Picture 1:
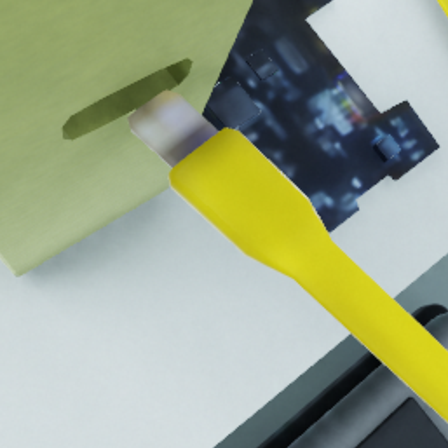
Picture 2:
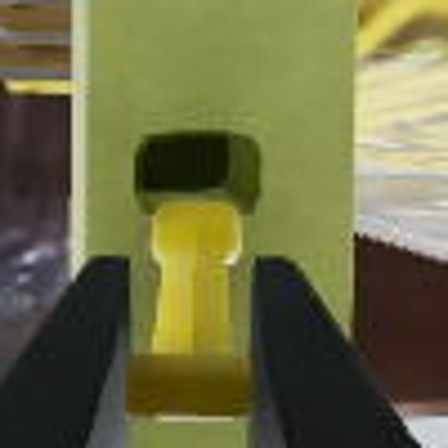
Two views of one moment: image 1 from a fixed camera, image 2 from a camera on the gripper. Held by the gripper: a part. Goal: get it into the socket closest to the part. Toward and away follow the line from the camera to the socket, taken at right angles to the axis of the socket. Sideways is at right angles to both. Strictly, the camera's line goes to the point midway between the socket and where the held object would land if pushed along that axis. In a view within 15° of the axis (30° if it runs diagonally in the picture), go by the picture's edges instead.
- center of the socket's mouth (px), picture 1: (129, 99)
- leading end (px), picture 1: (147, 104)
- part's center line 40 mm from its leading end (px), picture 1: (412, 353)
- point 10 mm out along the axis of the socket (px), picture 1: (189, 173)
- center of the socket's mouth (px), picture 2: (198, 175)
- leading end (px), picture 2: (197, 205)
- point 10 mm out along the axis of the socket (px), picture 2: (209, 184)
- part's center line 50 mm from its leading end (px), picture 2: (192, 332)
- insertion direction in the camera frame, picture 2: [-0.12, -0.01, 0.99]
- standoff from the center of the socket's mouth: 2.1 mm
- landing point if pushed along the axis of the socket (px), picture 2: (195, 203)
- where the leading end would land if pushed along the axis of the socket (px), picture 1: (134, 87)
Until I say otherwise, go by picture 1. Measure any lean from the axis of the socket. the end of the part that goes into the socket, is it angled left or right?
left
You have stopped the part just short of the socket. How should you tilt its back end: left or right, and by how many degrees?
Left, 8°
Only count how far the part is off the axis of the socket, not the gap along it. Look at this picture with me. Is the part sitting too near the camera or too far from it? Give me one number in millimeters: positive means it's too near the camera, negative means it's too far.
+3.2 mm
